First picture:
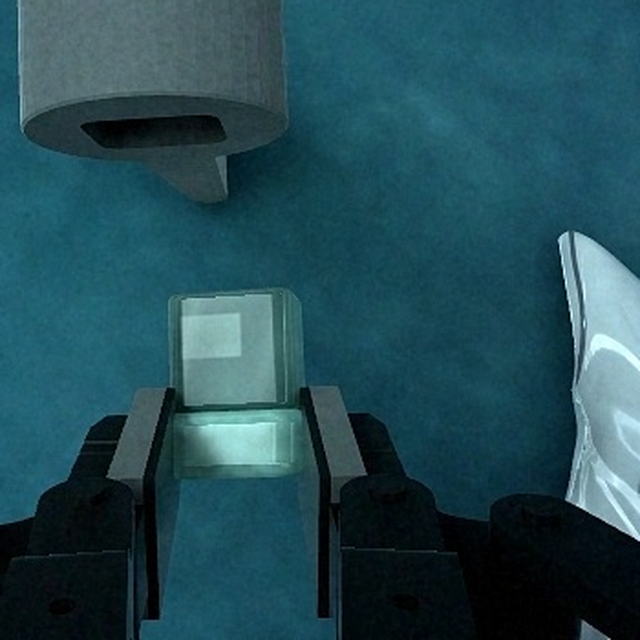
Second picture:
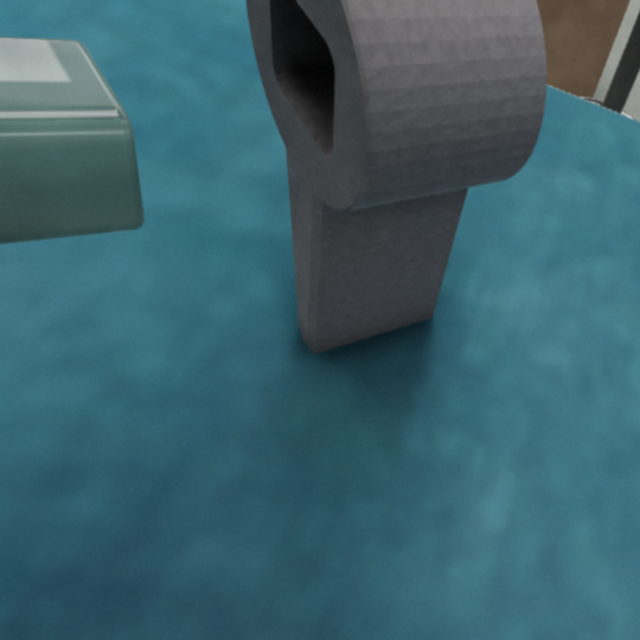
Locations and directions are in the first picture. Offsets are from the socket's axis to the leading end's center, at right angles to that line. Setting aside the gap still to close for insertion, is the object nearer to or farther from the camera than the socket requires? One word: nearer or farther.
nearer
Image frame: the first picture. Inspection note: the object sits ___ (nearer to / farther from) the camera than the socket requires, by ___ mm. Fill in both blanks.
Nearer to, 3.0 mm
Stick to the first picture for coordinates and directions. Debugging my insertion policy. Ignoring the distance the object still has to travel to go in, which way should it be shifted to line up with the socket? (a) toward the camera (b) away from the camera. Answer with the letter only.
b
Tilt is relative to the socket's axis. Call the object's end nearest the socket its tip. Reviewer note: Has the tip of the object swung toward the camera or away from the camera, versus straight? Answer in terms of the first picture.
The tip has swung 6° away from the camera.
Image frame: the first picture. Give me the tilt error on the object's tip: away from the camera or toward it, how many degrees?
Away from the camera, 6°
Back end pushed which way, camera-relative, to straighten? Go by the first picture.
Away from the camera.
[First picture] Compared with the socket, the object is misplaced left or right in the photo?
Right
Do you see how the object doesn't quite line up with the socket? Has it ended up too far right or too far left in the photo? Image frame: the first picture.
It's ended up too far right.
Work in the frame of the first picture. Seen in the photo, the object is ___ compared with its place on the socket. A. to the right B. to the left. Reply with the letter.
A
